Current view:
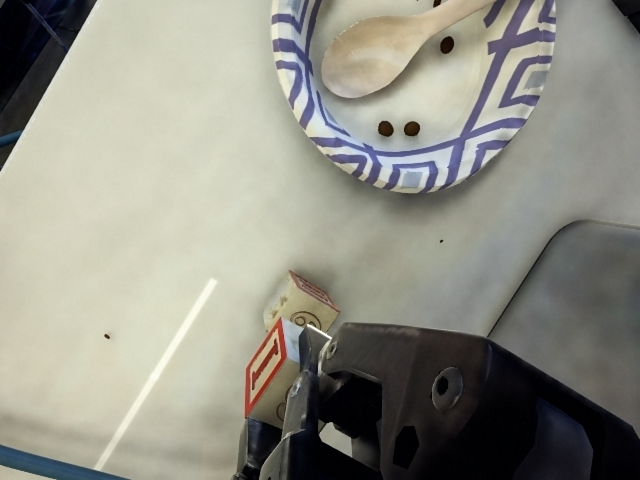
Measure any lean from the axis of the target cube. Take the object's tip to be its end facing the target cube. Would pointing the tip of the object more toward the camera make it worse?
Yes

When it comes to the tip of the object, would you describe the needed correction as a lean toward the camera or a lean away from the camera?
Away

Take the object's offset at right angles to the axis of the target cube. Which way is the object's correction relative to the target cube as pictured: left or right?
Right

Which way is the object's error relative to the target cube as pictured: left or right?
Left

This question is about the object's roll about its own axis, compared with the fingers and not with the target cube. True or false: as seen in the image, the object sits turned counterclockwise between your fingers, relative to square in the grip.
False

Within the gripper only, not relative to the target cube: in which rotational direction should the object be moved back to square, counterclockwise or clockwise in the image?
Counterclockwise
